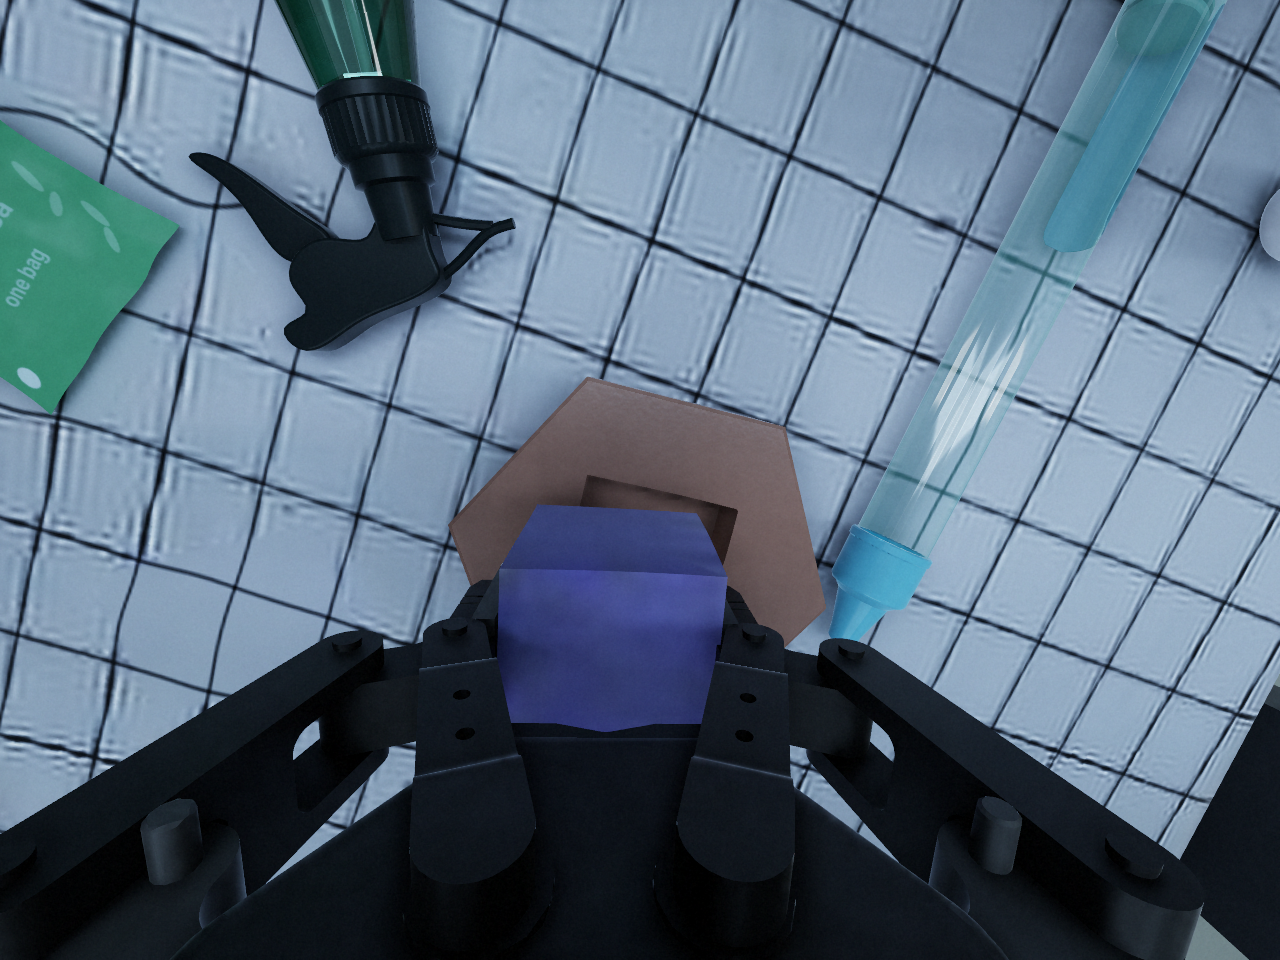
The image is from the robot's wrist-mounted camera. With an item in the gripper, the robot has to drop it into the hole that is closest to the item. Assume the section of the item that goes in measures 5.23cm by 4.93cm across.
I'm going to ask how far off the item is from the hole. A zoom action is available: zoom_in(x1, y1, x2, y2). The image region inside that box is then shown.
zoom_in(400, 330, 860, 790)
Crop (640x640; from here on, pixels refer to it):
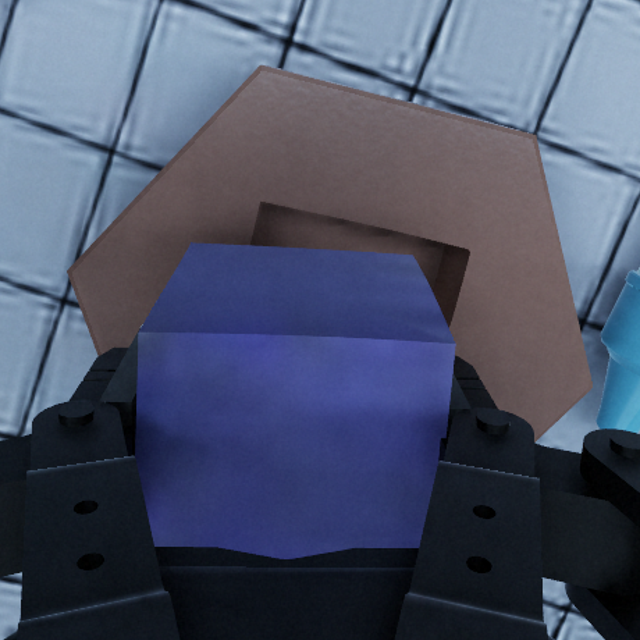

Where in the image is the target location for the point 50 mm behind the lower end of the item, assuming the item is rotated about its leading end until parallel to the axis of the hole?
(298, 476)

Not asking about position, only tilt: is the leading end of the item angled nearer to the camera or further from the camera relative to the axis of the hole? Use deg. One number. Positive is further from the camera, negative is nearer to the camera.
-2

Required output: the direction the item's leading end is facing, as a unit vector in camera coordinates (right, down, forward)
[-0.06, -0.22, 0.97]

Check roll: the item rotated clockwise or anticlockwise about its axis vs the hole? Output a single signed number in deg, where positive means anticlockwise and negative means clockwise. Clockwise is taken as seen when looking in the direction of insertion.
10

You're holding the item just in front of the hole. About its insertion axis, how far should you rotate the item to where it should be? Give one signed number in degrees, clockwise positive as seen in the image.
+10°

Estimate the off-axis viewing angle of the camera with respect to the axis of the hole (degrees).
21 degrees

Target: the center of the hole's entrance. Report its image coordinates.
(339, 332)

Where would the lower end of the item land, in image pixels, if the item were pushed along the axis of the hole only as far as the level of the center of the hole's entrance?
(295, 324)

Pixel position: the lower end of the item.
(296, 357)

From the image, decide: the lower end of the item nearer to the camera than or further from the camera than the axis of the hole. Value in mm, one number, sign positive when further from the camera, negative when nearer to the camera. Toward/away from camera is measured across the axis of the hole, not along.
-3

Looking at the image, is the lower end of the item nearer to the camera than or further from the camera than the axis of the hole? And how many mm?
Nearer, 3 mm

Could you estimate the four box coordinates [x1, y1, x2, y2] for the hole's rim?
[210, 199, 472, 454]

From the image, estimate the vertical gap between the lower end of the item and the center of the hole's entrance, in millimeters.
21 mm

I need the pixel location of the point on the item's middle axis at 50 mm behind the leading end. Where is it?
(298, 486)
